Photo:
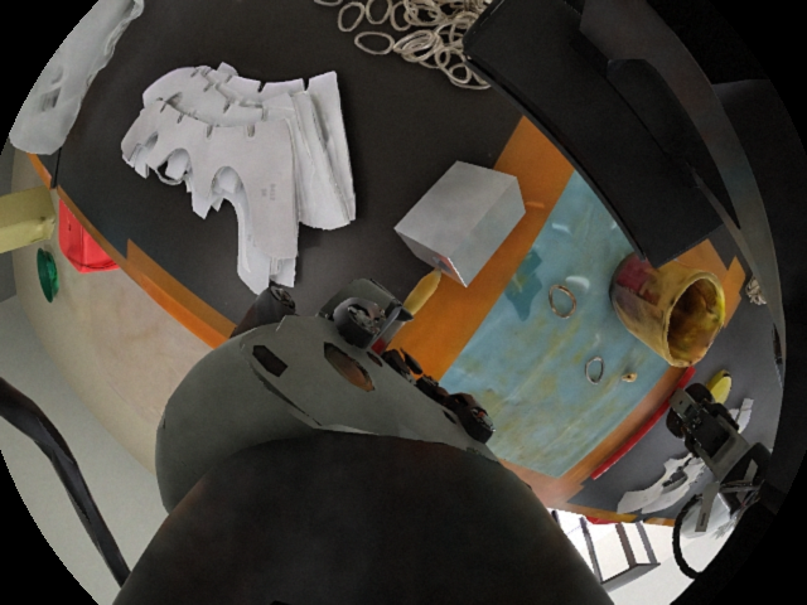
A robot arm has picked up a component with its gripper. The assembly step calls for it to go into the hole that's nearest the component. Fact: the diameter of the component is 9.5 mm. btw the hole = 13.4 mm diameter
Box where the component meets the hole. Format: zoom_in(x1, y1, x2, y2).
zoom_in(380, 210, 510, 340)
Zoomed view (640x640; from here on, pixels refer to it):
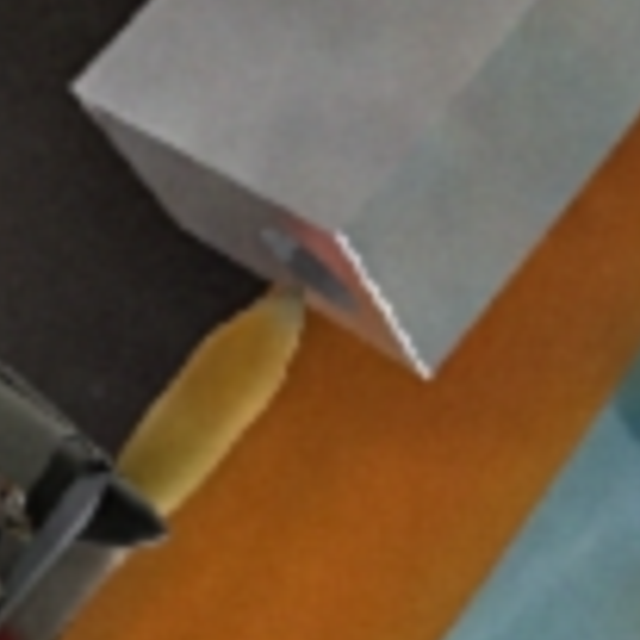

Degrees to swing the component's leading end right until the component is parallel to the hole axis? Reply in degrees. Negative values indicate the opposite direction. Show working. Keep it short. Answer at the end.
Leading end at [305, 286]
30 mm back along its center line: [132, 498]
If it were straight, that would be at [128, 496]
The difference has a component of 4.3 px right
At about 9.36 px/mm, that's 4.3 / 9.36 = 0.5 mm
Its rear end leans asin(0.5 / 30) = 1° that way, so its leading end points left
Final answer: 1

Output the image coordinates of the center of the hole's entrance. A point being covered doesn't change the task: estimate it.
[312, 272]

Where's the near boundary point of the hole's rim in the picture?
[321, 260]

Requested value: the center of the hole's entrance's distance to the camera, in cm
15.3 cm

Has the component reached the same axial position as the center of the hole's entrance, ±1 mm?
Yes

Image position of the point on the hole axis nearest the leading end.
[311, 273]

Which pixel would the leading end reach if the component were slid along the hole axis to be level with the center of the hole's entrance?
[306, 285]
